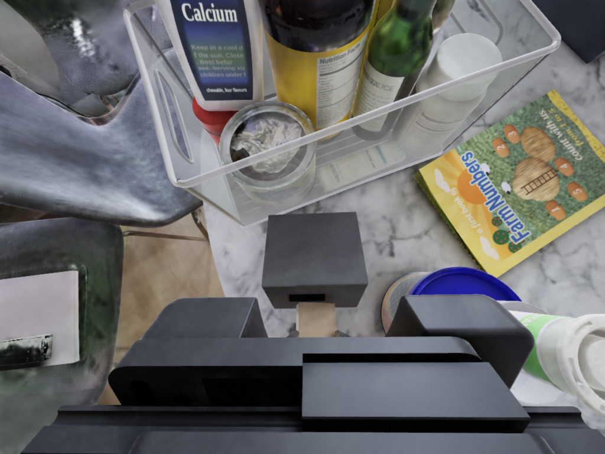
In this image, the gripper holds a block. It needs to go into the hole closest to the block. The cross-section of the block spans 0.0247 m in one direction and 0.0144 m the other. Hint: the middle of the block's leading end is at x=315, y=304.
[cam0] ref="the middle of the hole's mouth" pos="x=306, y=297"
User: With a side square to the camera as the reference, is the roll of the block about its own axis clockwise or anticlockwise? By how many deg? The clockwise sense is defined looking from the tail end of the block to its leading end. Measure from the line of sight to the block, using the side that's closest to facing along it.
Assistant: Clockwise, 11°

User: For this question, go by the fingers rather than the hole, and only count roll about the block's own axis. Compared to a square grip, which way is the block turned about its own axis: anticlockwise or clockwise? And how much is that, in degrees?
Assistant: Clockwise, 10°

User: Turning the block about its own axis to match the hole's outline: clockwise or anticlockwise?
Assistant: Anticlockwise

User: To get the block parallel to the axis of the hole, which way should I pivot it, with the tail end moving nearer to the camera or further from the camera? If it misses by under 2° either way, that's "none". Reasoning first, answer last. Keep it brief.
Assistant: If it were straight, the block would be seen about 74° from end-on
It's seen about 82° from end-on
Its tail end leans 82 - 74 = 8° further from the camera, so its leading end points nearer to the camera
=> Nearer

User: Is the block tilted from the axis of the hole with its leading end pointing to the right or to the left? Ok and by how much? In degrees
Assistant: 0°

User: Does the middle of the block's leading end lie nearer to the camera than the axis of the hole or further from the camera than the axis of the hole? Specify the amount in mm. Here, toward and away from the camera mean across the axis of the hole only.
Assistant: Can't tell exactly from this view: somewhere between 8.0 mm nearer and 2.0 mm further. I'd look again from closer, or from another side.
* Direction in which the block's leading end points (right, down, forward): [-0.01, -0.90, 0.44]
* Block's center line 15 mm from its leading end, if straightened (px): x=315, y=327
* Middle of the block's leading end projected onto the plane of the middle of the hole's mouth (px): x=314, y=298
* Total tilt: 8°
